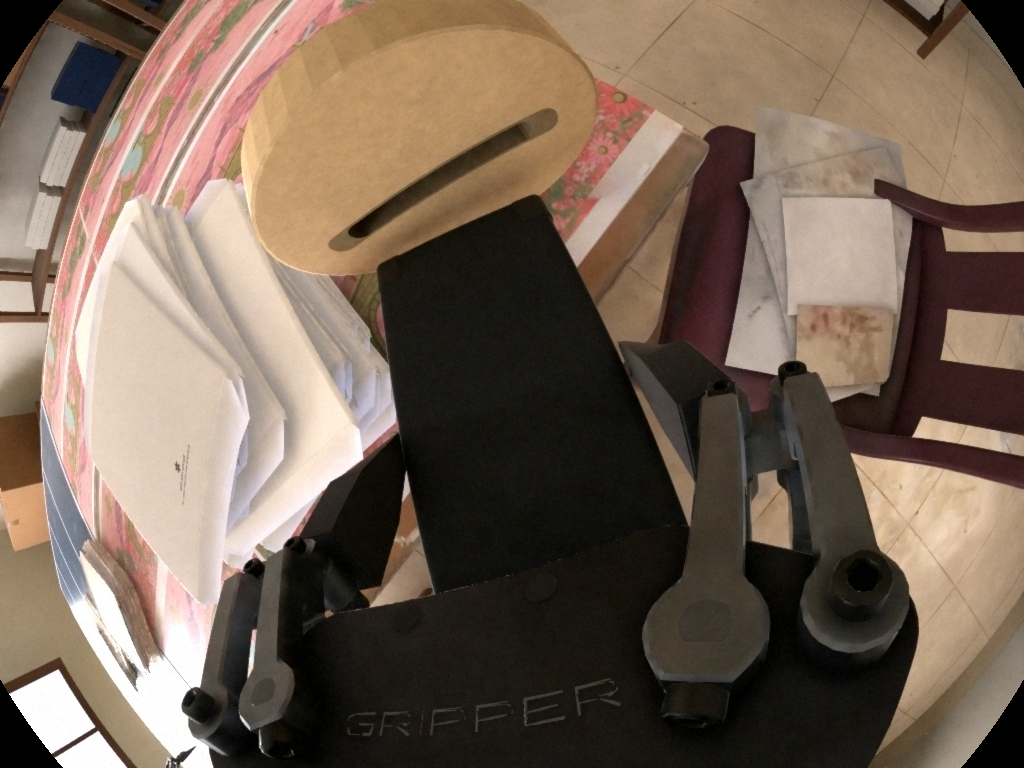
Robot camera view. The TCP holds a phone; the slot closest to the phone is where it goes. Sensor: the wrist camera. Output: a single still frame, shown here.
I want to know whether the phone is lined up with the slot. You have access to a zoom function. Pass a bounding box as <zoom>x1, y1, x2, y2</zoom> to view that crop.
<zoom>160, 10, 730, 580</zoom>
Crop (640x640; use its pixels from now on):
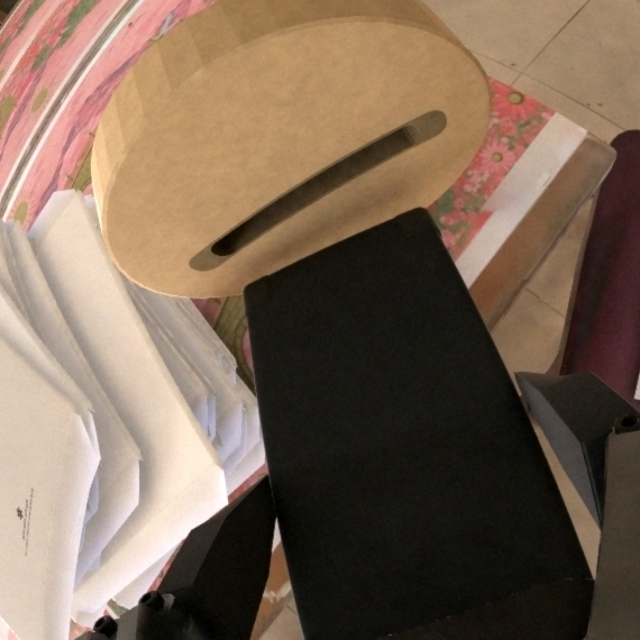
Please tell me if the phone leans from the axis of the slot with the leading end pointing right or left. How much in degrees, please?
right, 6 deg
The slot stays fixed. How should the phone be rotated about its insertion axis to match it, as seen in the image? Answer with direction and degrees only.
counterclockwise 6 degrees
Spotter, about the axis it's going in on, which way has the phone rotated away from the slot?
Clockwise
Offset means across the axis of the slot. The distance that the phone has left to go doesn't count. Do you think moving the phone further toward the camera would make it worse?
No
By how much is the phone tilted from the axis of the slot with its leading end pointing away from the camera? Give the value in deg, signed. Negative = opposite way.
24
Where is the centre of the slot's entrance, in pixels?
(310, 190)
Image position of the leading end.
(332, 248)
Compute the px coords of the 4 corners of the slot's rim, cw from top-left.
(205, 250), (415, 121), (422, 140), (225, 258)
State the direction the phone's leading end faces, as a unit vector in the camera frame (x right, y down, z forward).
[-0.27, -0.86, 0.43]
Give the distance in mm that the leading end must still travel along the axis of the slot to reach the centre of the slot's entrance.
9.4 mm
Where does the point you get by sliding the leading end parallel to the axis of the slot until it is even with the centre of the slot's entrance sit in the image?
(323, 230)
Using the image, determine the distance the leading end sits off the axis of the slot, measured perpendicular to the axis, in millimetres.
31.2 mm
